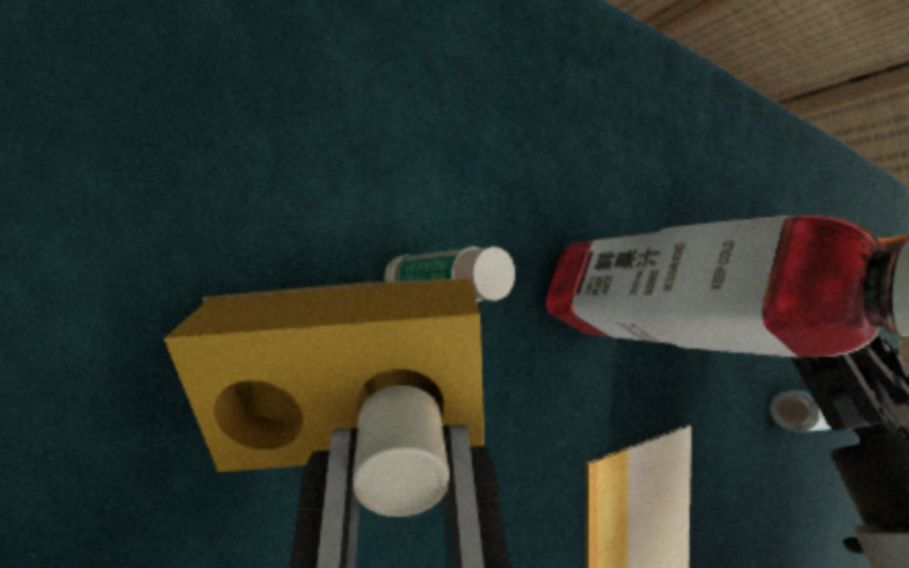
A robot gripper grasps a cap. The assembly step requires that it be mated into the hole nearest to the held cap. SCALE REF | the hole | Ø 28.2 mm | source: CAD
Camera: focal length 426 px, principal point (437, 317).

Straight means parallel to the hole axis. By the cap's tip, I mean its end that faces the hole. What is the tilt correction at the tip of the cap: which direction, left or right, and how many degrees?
Right, 4°
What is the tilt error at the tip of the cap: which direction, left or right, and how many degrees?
Left, 4°
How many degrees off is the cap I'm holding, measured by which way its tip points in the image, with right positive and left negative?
-4°
